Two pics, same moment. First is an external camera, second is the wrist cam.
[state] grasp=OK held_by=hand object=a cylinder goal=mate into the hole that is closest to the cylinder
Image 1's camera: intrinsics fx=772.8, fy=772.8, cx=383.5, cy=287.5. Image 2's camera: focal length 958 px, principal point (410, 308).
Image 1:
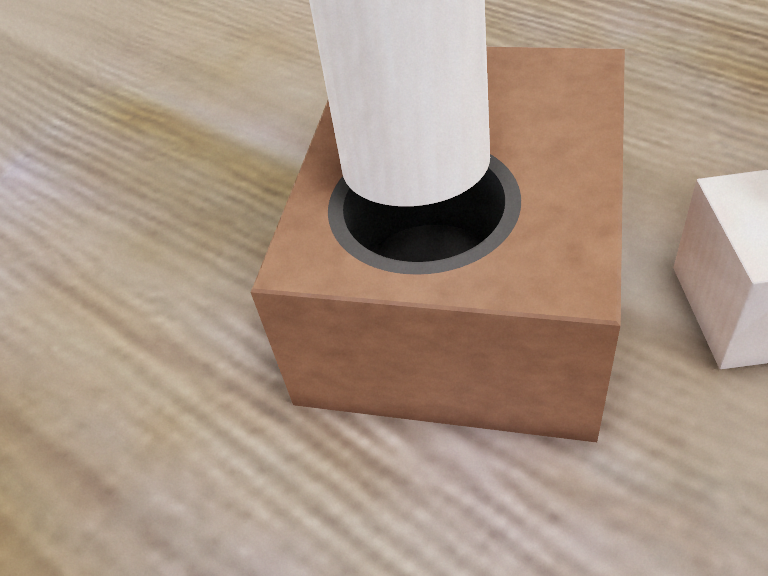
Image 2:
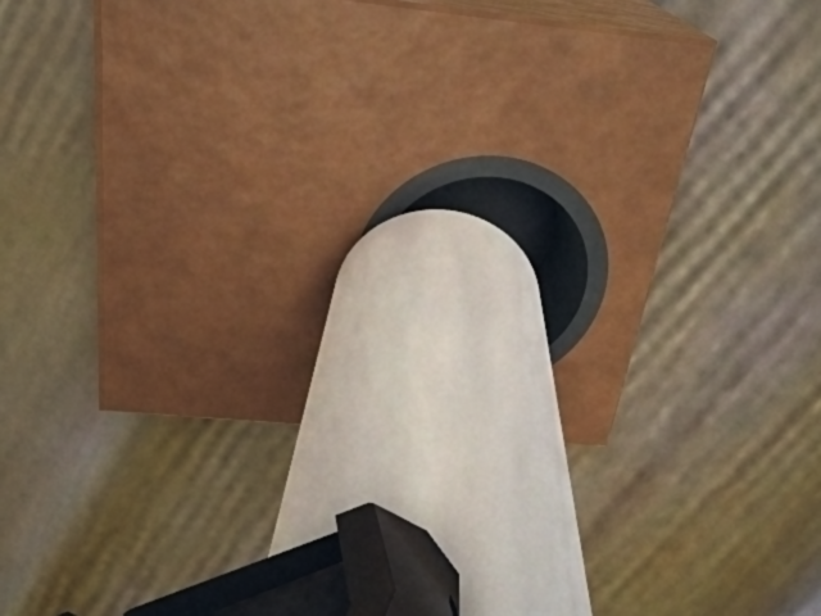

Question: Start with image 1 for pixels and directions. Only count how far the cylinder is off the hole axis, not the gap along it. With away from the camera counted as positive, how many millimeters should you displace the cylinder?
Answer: -7.1 mm
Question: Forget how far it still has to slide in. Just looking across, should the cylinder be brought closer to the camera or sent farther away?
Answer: closer
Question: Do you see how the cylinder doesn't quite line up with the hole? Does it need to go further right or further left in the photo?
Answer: It needs to go further right.
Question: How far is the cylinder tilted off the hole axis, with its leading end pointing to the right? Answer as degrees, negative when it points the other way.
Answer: 0
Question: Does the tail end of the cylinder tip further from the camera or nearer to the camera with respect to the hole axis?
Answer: Further
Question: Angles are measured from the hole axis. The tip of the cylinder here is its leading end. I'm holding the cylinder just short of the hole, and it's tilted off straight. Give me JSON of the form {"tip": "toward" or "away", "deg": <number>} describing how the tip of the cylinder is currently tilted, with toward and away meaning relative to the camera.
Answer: {"tip": "toward", "deg": 7}
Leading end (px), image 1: (415, 161)
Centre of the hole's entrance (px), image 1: (423, 201)
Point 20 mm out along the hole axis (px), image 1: (415, 120)
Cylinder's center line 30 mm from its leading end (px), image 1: (399, 17)
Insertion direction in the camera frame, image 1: [0.11, 0.64, 0.76]
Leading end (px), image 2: (436, 304)
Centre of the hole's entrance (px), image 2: (480, 280)
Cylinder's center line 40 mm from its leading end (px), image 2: (429, 478)
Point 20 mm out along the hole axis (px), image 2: (502, 346)
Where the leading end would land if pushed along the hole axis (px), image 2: (433, 290)
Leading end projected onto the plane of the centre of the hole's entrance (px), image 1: (417, 178)
